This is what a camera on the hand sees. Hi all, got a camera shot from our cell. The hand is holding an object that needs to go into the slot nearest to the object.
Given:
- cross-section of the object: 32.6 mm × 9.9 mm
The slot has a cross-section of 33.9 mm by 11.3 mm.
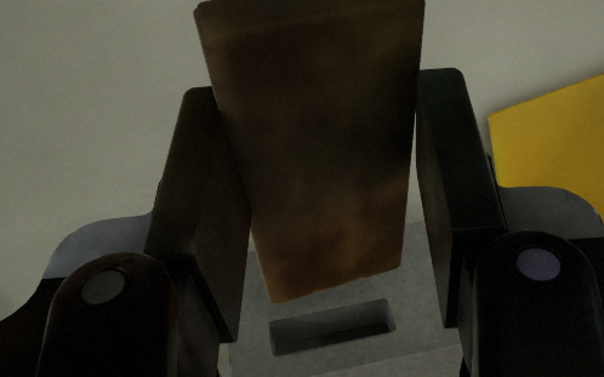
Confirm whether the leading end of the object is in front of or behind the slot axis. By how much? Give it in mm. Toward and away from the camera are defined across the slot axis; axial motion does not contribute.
0 mm
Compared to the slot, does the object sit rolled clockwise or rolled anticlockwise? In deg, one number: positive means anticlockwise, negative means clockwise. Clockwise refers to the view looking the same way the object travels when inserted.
7
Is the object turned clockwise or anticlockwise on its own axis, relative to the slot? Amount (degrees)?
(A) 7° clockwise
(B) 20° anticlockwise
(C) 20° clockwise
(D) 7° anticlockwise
D
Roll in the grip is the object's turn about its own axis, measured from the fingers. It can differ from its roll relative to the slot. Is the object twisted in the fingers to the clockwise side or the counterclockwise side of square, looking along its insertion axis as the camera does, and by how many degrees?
the counterclockwise side, 17 degrees
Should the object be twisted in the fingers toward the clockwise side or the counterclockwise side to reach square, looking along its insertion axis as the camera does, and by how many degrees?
the clockwise side, 17 degrees
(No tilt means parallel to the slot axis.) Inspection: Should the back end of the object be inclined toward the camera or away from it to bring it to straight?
The back end should be inclined 4° away from the camera.
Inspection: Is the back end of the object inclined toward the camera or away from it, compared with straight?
The back end is inclined 4° toward the camera.
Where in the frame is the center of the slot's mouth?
(332, 326)
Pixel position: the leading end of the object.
(332, 271)
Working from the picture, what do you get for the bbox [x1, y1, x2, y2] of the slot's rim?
[267, 297, 397, 357]
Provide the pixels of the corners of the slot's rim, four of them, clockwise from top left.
(267, 321), (387, 297), (397, 330), (272, 357)
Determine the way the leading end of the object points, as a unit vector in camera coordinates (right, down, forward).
[-0.01, 0.62, 0.79]
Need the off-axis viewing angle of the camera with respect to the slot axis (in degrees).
33°
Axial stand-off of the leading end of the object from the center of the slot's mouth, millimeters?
23 mm
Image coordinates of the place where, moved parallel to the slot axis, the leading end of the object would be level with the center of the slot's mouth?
(338, 324)
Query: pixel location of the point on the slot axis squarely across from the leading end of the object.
(325, 274)
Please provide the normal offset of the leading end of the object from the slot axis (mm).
2 mm
